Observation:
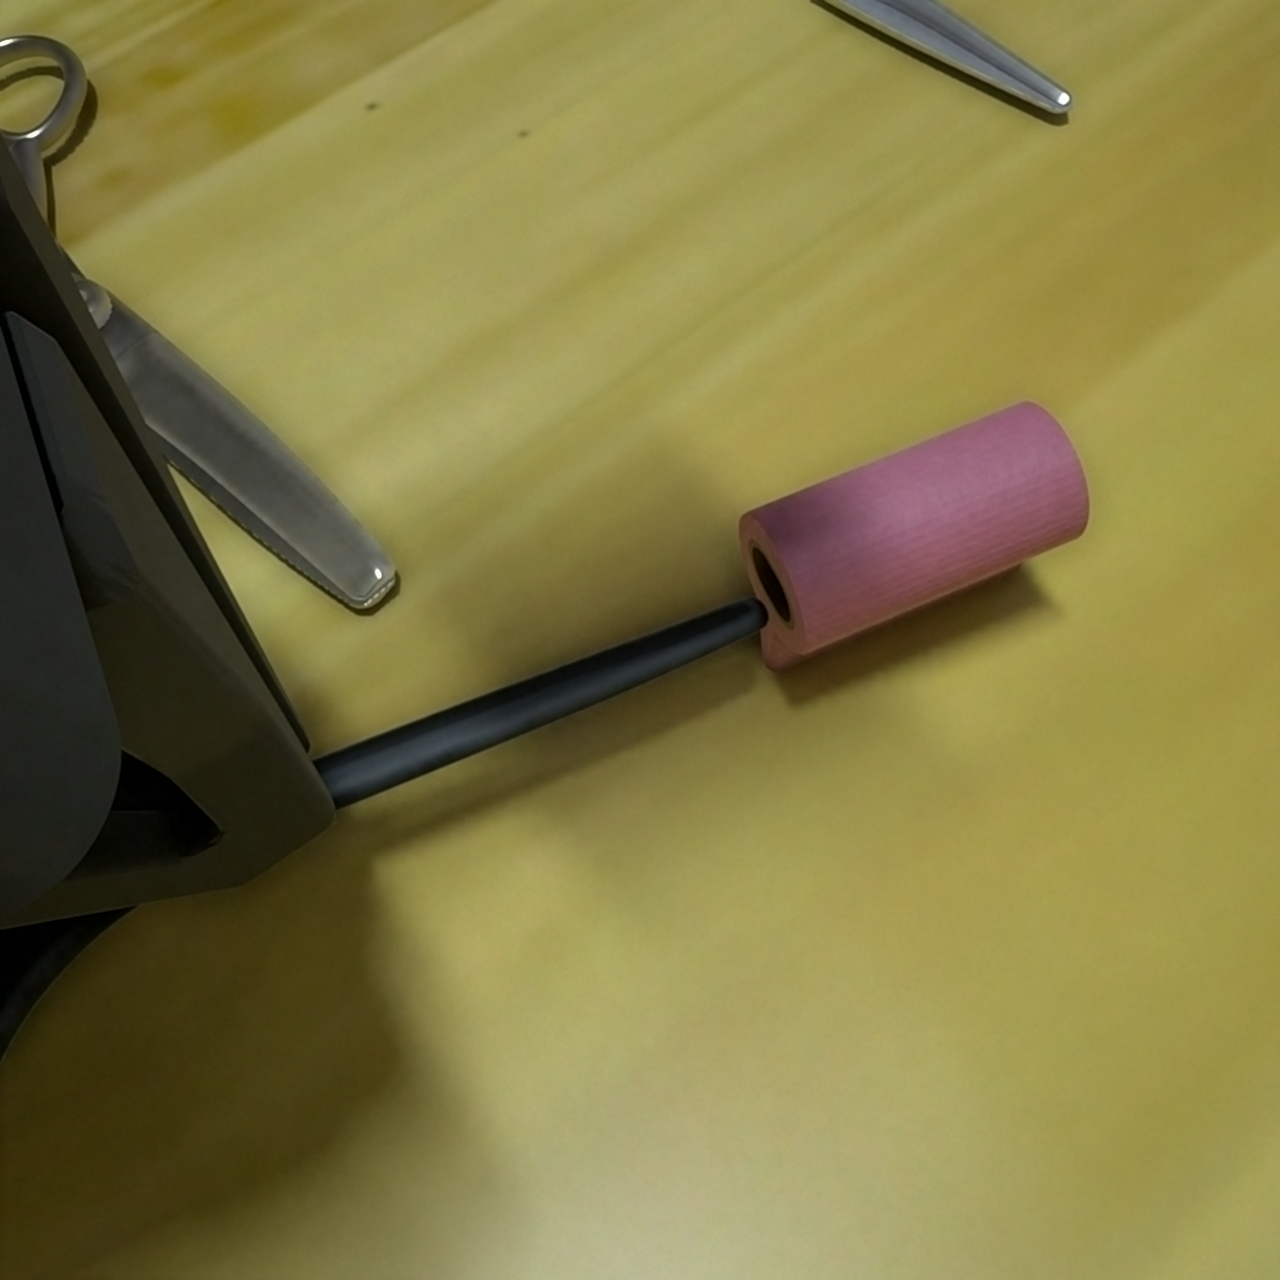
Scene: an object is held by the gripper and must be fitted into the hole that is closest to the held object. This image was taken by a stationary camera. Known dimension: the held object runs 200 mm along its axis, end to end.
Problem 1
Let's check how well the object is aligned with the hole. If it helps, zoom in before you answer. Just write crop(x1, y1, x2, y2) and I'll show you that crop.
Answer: crop(560, 460, 900, 800)
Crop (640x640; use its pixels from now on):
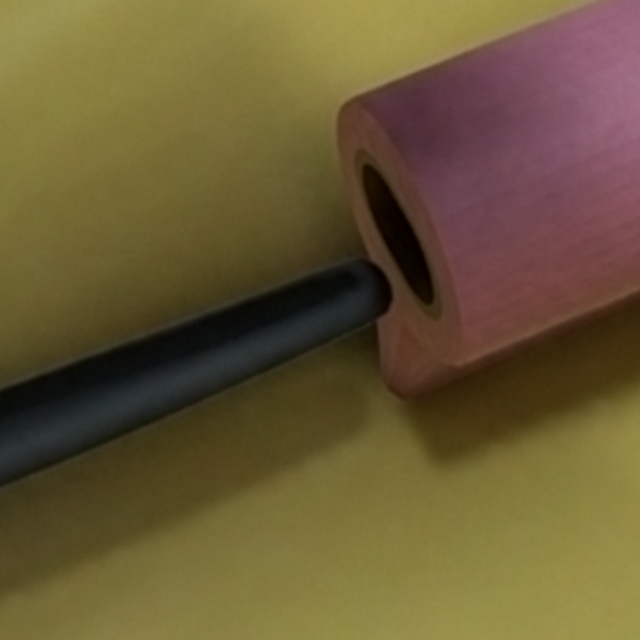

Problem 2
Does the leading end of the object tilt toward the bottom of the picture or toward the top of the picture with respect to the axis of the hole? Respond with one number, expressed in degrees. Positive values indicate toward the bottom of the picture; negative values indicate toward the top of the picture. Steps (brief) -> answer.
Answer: Leading end at (388, 279)
20 mm back along its center line: (91, 395)
If it were straight, that would be at (93, 401)
The difference has a component of 6.3 px toward the top of the picture
At about 16.38 px/mm, that's 6.3 / 16.38 = 0.4 mm
Its back end leans asin(0.4 / 20) = 1° that way, so its leading end points toward the bottom of the picture
Answer: 1

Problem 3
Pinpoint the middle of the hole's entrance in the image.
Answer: (397, 234)

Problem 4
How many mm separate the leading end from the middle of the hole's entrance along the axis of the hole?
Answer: 1.7 mm

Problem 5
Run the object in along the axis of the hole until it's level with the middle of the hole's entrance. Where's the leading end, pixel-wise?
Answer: (412, 269)

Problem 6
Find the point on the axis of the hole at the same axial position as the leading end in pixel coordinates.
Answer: (372, 244)
